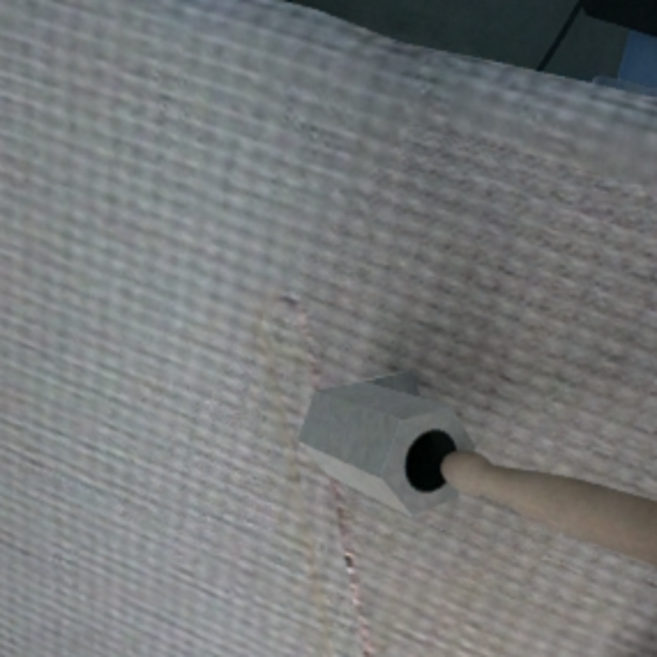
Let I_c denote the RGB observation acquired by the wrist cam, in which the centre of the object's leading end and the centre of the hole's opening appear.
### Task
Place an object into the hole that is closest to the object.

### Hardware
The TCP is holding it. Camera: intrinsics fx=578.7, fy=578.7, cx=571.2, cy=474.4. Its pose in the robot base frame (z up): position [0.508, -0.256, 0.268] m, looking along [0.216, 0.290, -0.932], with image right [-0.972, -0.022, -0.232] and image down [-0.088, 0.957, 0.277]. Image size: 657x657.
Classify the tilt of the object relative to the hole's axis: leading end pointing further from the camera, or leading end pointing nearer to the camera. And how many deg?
Nearer, 1 degree
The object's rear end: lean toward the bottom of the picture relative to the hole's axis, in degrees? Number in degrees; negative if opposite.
-2
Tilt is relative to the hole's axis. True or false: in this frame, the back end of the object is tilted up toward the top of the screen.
True
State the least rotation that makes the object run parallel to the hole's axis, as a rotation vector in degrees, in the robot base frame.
[0, 1, -1]
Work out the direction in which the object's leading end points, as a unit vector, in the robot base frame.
[0.90, -0.03, -0.43]
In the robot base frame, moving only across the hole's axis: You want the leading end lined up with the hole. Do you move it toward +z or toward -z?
+z
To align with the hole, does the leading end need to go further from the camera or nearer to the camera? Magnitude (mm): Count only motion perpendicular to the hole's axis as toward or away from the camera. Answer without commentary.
Nearer, 5.5 mm
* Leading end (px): (446, 464)
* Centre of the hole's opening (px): (431, 461)
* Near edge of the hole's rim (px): (408, 452)
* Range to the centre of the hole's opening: 18.9 cm
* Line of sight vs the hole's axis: 40 degrees
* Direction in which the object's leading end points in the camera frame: [-0.78, -0.23, 0.58]
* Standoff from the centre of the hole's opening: 0.8 mm
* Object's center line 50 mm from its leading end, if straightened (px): (563, 508)
